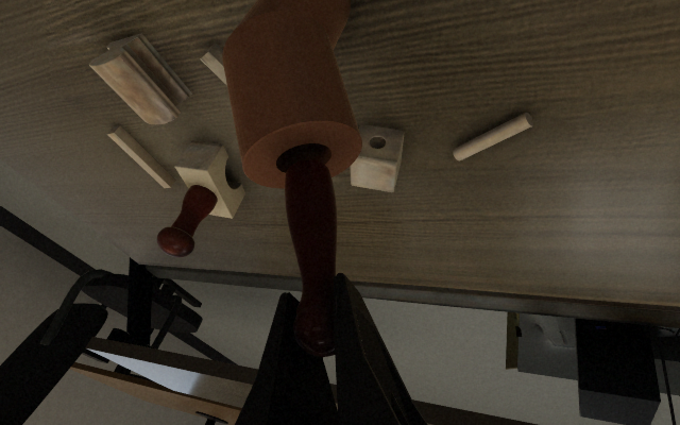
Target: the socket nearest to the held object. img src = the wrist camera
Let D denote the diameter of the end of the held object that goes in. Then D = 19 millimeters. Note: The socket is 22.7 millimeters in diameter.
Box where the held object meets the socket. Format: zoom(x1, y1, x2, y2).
zoom(140, 60, 440, 360)
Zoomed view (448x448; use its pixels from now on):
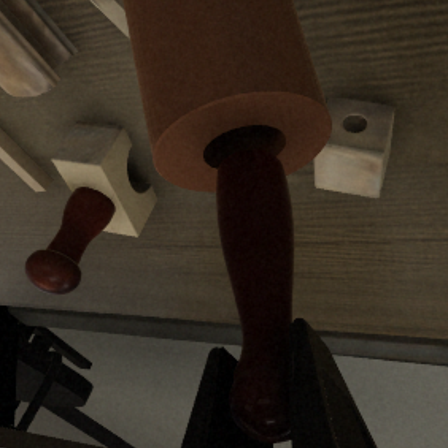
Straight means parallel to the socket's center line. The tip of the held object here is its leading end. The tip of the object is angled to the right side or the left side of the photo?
It is angled to the right side.
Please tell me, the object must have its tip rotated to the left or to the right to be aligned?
To the left.
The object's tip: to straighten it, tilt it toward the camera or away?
Toward, by 16°.
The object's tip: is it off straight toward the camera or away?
Away, by 16°.
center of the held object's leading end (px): (250, 171)
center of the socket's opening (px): (245, 149)
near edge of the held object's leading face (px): (245, 147)
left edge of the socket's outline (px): (203, 159)
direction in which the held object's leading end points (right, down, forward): [-0.12, -0.78, 0.61]
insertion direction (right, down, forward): [-0.25, -0.90, 0.37]
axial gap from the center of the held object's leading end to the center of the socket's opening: 6.8 mm
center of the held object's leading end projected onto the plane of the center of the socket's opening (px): (245, 149)
